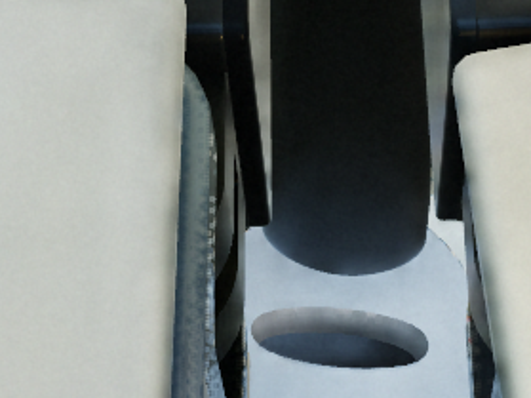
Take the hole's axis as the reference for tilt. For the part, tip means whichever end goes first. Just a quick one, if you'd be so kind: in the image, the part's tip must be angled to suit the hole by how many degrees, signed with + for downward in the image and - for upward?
-11°
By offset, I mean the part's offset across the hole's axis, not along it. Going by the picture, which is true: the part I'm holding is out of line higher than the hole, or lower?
higher
